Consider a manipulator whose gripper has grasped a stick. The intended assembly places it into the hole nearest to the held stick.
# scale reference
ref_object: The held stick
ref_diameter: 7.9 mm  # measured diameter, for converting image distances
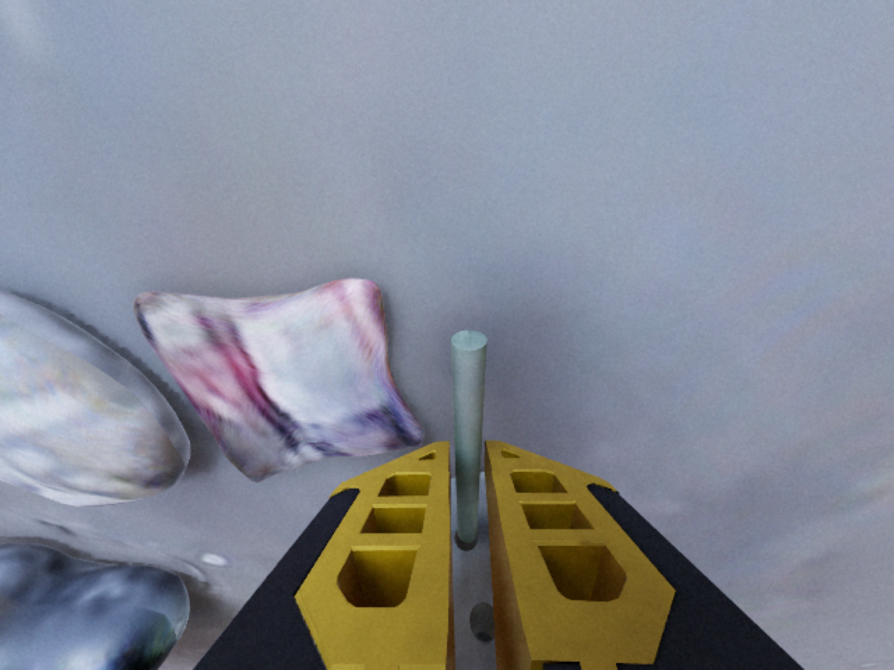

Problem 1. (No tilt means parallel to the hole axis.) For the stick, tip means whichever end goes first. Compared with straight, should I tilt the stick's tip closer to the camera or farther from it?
Closer to the camera.

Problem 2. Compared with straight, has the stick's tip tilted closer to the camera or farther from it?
Farther from the camera.

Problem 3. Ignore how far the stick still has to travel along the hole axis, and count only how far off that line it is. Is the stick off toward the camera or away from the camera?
away from the camera
